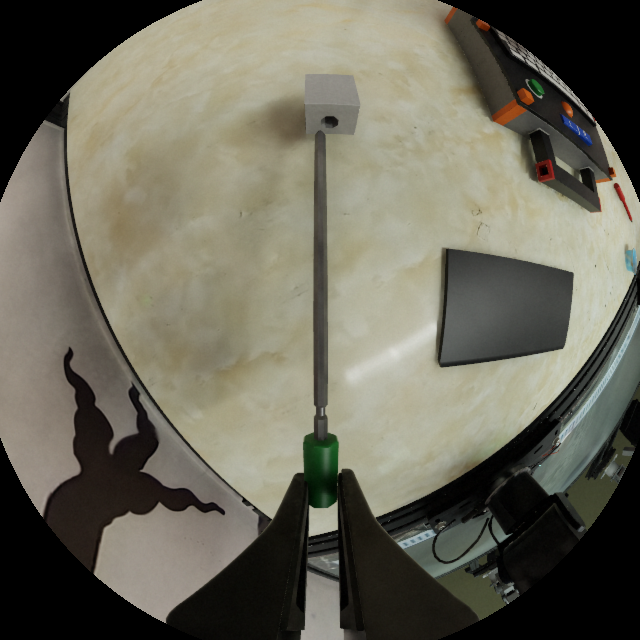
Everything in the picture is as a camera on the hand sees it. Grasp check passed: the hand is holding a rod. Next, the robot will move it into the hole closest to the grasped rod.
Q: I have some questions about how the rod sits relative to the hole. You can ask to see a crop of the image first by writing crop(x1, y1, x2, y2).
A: crop(260, 80, 360, 180)
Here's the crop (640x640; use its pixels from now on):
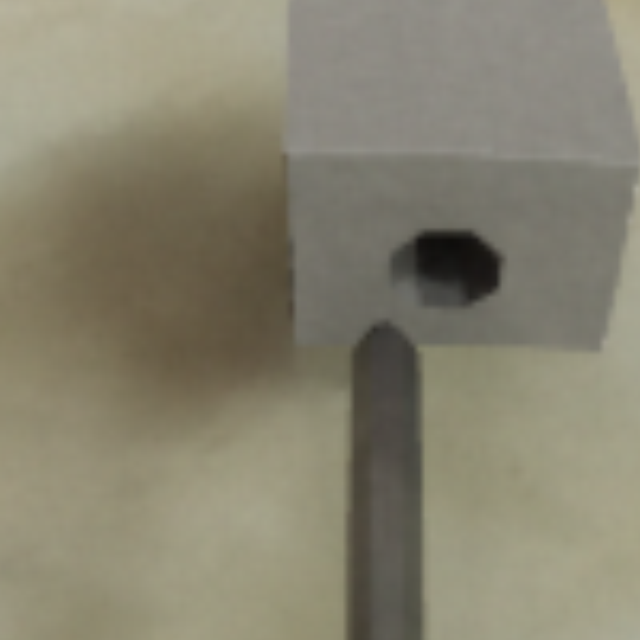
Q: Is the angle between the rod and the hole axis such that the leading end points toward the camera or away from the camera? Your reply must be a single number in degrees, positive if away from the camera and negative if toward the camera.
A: 1
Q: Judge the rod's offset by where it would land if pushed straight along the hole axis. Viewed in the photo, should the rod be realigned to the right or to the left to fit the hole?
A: Right
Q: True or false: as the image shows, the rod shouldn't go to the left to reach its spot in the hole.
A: True
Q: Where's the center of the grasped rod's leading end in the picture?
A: (384, 329)
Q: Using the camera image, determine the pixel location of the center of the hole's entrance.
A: (445, 270)
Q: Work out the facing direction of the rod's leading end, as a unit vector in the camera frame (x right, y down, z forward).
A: [0.00, -1.00, 0.05]
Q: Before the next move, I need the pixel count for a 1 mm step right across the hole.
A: 13.3
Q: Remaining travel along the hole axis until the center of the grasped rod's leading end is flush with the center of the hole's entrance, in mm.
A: 6 mm
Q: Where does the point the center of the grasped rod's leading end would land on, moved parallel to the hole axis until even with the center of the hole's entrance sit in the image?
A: (382, 284)
